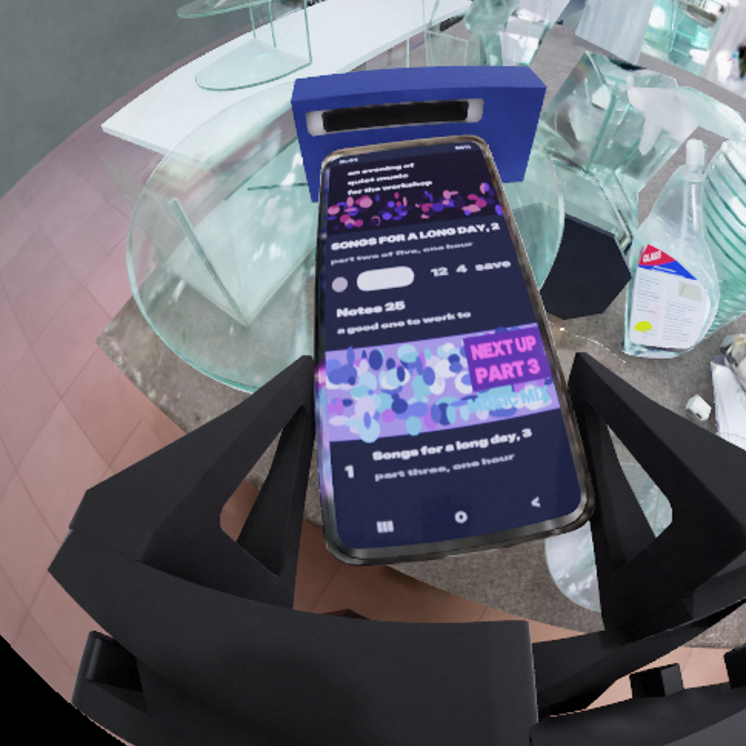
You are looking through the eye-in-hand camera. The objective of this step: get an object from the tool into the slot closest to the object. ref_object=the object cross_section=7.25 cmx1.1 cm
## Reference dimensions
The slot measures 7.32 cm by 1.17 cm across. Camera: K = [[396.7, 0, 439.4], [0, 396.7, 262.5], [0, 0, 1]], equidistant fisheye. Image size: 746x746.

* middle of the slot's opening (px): (396, 115)
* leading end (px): (404, 149)
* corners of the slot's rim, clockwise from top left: (321, 112), (469, 101), (466, 120), (324, 132)
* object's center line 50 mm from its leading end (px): (416, 235)
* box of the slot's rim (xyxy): [321, 101, 469, 132]
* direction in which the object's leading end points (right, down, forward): [-0.15, -0.81, 0.56]
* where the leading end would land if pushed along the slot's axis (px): (396, 119)
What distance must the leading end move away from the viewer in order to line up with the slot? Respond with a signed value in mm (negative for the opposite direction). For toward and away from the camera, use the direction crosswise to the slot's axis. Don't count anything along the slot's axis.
-2.5
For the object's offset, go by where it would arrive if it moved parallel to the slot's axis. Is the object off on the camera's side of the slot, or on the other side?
the other side
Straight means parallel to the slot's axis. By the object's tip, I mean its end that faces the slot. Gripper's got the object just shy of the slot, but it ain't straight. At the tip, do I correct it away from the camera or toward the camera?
Away
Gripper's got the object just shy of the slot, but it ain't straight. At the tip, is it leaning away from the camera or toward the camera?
Toward
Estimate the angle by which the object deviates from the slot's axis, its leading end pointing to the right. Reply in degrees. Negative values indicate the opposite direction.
4
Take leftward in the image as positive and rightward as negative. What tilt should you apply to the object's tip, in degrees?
4°
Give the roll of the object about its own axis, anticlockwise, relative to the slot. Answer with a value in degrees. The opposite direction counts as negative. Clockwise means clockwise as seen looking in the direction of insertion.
4
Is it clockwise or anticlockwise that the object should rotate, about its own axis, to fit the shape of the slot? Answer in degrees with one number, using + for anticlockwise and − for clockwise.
-4
